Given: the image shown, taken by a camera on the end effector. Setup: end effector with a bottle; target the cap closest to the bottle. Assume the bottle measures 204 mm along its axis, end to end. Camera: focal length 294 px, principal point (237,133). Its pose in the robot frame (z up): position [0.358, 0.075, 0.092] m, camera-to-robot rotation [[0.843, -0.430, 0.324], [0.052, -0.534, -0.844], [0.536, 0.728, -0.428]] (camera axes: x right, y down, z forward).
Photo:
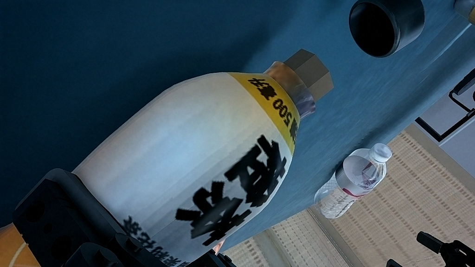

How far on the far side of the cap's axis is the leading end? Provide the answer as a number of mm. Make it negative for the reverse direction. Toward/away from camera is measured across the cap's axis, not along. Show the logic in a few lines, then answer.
Leading end at (314,71), cap at (370,30)
Gap along the axis ≈ 32.7 mm
Pushed straight in, it lands at (368,37)
Its miss has a component of 4.8 px away from the camera
Scale that way ≈ 1.48 px/mm
Offset = 4.8 / 1.48 = 3.2 mm
Answer: 3.2
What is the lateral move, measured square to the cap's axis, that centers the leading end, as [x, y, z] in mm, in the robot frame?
[-0.8, 3.9, -0.4]
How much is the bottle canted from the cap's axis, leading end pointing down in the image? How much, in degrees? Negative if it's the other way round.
-6
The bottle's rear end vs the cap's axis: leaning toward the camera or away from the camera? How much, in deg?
away, 4 degrees
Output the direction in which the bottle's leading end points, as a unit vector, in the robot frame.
[0.95, 0.30, -0.06]
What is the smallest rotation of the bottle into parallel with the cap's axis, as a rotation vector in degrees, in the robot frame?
[1, -3, -6]
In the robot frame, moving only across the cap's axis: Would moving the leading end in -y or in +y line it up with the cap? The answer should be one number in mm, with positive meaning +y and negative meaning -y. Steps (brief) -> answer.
Move down in the image ≈ -2.3 mm, along [0.10, -0.47, 0.88]
Move away from the camera ≈ -3.2 mm, along [0.18, -0.86, -0.48]
y: -2.3 × -0.47 + -3.2 × -0.86 = 3.8 mm
Answer: 3.8
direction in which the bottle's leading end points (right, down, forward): [0.78, -0.62, 0.08]
